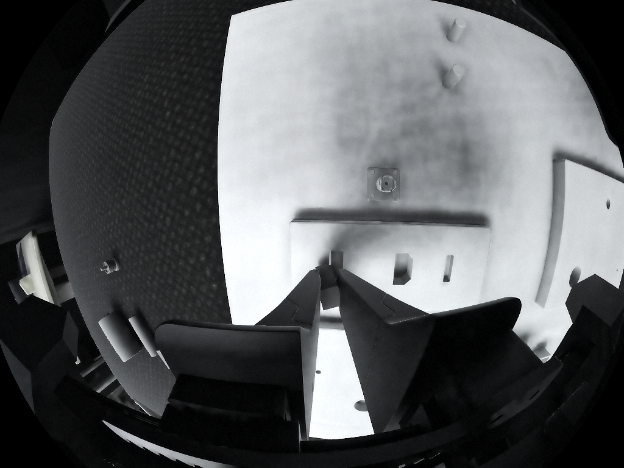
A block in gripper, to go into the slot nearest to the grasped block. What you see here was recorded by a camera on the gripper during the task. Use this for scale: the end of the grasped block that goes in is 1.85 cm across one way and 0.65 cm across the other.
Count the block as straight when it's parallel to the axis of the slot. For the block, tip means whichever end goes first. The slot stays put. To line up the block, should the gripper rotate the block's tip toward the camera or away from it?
Rotate the tip 9° toward the camera.
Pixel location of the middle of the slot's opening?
(335, 267)
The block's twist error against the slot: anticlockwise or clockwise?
The twist error is anticlockwise.
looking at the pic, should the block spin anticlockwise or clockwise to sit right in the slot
clockwise
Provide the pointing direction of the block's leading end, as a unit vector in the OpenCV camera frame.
[-0.04, -0.09, 1.00]
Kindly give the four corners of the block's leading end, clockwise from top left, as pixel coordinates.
(315, 267), (326, 263), (334, 294), (323, 297)
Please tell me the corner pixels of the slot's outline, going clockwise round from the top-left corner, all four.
(329, 250), (343, 250), (342, 284), (328, 284)
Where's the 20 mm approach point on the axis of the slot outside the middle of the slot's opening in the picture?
(331, 282)
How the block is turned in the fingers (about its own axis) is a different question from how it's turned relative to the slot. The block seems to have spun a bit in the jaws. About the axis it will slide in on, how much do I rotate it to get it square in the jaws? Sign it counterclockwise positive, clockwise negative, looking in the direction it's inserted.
-14°
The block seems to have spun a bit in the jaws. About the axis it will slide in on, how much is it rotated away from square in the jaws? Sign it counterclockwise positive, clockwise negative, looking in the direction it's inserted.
14°
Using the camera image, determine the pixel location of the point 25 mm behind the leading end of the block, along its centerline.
(330, 297)
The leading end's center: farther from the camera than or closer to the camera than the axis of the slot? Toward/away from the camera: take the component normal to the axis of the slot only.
farther
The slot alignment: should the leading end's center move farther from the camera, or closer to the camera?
closer
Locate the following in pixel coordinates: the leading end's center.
(325, 281)
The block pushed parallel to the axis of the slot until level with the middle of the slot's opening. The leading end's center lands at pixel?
(325, 279)
